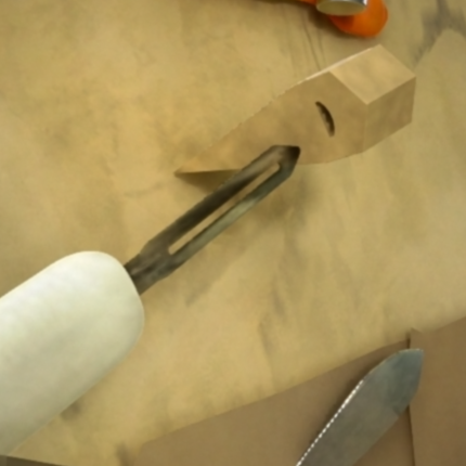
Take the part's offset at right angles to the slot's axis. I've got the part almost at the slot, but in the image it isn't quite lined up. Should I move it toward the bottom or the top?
top
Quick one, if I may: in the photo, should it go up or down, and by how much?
Up, 3.4 mm
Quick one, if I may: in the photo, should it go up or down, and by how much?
Up, 3.4 mm
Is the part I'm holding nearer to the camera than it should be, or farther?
It's farther than it should be.
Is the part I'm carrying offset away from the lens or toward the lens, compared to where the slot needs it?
It's offset away from the lens.
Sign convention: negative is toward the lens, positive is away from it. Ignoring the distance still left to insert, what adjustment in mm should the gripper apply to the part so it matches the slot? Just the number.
-7.4
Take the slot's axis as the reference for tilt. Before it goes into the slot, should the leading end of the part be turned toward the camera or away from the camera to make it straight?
away
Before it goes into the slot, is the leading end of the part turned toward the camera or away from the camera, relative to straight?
toward
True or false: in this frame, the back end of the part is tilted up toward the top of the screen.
False
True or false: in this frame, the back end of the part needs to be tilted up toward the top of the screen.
True
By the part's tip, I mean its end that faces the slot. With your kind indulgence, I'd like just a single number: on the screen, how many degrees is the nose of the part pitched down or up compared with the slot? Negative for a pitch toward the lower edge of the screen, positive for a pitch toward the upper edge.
+5°
